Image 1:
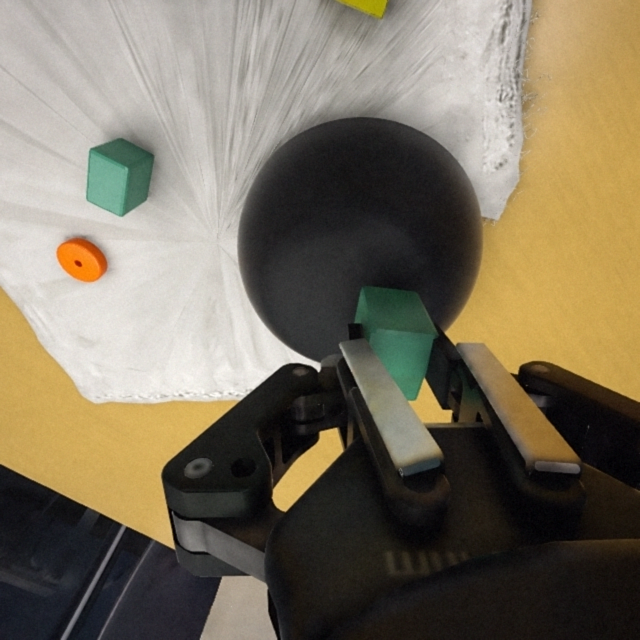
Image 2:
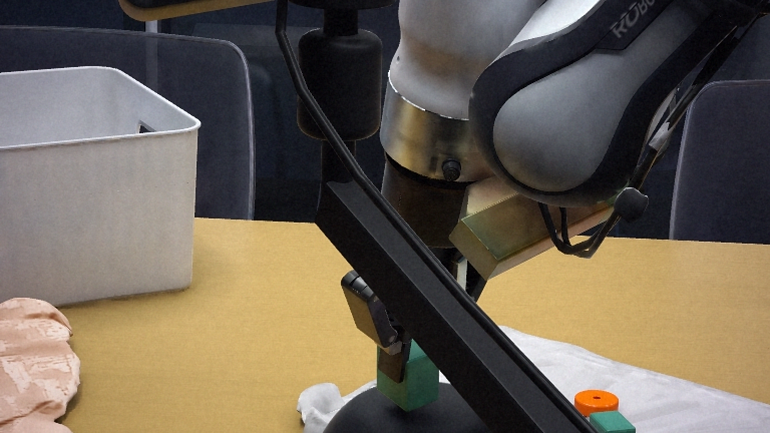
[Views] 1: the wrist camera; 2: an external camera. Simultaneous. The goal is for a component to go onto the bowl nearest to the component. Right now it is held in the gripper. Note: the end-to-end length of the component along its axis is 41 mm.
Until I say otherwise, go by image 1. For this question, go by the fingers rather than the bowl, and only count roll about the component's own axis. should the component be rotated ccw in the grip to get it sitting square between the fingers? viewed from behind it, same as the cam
yes
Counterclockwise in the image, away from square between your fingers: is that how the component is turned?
No
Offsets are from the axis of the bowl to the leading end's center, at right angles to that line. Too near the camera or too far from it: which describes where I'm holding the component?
Too near the camera.
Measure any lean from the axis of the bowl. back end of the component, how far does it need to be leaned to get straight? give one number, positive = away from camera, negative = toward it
+7°
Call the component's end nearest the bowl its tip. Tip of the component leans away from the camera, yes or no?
Yes
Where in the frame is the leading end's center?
(381, 319)
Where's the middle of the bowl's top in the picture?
(348, 305)
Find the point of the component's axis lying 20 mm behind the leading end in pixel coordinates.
(388, 340)
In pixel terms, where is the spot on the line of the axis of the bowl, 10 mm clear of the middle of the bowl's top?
(347, 316)
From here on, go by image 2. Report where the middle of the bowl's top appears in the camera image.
(423, 404)
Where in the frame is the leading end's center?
(407, 395)
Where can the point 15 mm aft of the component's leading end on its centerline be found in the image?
(407, 376)
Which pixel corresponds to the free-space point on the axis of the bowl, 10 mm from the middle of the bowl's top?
(424, 391)
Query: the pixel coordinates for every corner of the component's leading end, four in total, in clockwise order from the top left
(375, 389), (407, 377), (439, 400), (406, 413)
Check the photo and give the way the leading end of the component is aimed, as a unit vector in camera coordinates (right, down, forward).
[-0.01, 0.89, 0.46]
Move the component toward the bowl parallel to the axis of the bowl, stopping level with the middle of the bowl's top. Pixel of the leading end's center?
(406, 411)
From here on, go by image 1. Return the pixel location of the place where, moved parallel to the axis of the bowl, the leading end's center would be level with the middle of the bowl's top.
(382, 305)
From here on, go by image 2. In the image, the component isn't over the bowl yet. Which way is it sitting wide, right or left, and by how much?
Left, 11.7 mm
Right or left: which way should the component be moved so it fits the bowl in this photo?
right
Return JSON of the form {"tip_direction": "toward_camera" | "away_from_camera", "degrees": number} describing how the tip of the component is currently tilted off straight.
{"tip_direction": "away_from_camera", "degrees": 10}
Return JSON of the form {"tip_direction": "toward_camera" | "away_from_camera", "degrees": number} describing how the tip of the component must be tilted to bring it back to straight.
{"tip_direction": "toward_camera", "degrees": 10}
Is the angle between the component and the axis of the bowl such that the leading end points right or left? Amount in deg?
1 deg right
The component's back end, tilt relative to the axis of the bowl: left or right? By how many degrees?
1 deg left
